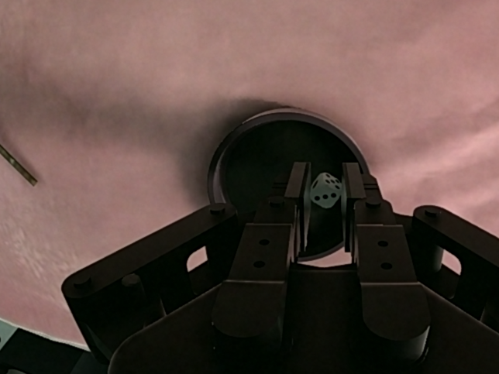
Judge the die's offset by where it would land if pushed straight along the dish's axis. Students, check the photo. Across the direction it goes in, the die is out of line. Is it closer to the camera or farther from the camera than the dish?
Closer
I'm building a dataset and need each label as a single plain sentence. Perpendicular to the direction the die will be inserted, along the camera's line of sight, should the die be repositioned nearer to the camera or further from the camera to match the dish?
It should be repositioned further from the camera.
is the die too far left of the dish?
no
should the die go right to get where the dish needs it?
no
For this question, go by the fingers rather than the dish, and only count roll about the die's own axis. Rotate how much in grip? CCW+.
+33°
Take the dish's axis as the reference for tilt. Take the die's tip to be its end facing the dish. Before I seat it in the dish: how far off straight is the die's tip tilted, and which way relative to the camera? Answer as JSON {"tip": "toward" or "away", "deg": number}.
{"tip": "toward", "deg": 5}
